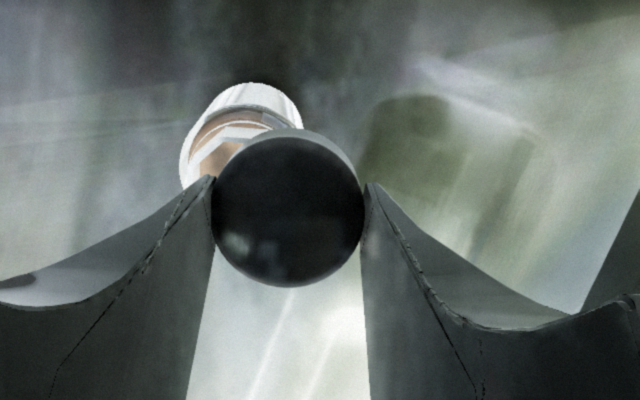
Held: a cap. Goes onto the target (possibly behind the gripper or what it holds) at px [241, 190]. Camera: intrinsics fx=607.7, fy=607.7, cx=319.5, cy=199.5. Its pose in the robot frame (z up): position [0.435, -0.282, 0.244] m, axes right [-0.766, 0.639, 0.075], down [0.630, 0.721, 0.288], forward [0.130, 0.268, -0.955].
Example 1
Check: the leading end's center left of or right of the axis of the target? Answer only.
Right

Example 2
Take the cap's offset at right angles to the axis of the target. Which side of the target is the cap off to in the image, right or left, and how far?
Right, 12.9 mm

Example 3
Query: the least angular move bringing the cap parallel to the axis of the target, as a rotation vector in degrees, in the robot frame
[-5, 0, 0]

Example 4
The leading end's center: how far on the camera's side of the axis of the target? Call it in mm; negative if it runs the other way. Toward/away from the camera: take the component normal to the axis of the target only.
0.9

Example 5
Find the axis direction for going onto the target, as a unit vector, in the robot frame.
[0.00, 0.00, -1.00]

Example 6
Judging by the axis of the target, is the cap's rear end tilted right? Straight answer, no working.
No

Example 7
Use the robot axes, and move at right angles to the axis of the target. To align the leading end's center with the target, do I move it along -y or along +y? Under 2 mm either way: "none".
-y

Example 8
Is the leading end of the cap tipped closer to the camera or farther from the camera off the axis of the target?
Farther

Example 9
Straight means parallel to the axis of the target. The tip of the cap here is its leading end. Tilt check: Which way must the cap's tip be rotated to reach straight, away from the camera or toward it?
The tip must be rotated 3.6° toward the camera.
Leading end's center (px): (289, 198)
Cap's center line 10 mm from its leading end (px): (288, 207)
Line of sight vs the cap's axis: 12.9°
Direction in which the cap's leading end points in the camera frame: [-0.01, -0.22, 0.97]
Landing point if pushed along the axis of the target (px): (288, 189)
